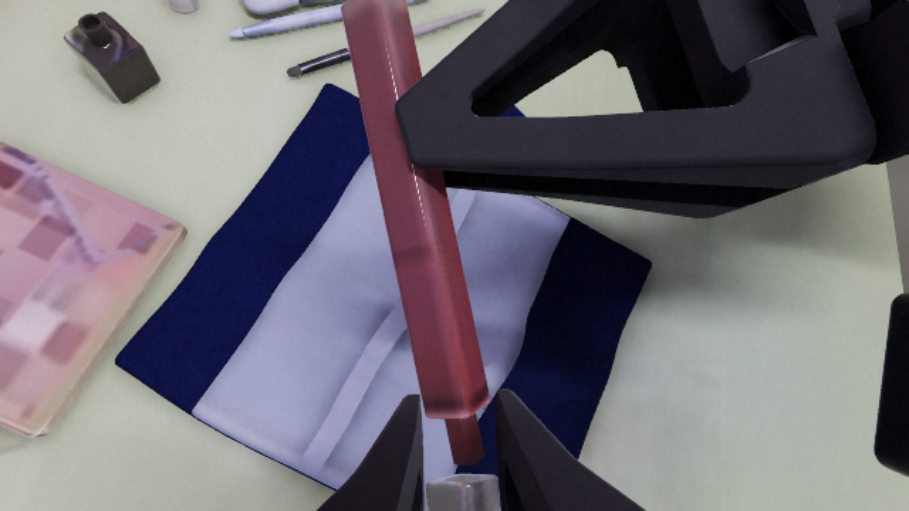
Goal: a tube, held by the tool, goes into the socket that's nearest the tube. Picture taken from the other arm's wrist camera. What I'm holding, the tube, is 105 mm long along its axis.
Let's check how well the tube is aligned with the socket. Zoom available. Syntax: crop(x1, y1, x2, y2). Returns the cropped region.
crop(390, 331, 570, 511)
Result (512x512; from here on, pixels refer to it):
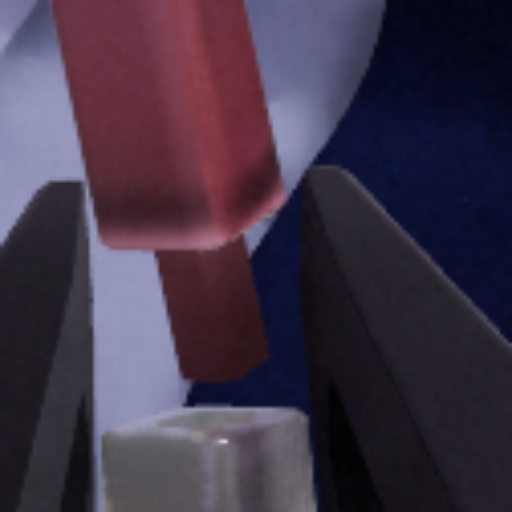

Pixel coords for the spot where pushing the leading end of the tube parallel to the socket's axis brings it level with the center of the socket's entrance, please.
(227, 402)

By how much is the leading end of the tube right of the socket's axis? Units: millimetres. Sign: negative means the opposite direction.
+1.8

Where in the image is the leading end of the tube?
(224, 364)

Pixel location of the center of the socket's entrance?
(204, 419)

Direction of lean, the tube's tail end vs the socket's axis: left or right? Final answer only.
Left

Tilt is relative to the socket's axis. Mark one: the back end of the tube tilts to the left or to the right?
left

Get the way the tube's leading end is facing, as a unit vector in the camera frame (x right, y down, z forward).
[0.20, 0.98, -0.02]

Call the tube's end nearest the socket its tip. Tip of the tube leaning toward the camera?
No

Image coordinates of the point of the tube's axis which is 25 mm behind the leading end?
(159, 51)

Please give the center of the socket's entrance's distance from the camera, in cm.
11.8 cm

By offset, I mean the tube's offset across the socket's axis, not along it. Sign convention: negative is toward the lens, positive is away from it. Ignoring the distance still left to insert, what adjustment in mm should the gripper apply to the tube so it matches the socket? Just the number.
-7.9

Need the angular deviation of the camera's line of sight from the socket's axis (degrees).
82.0°
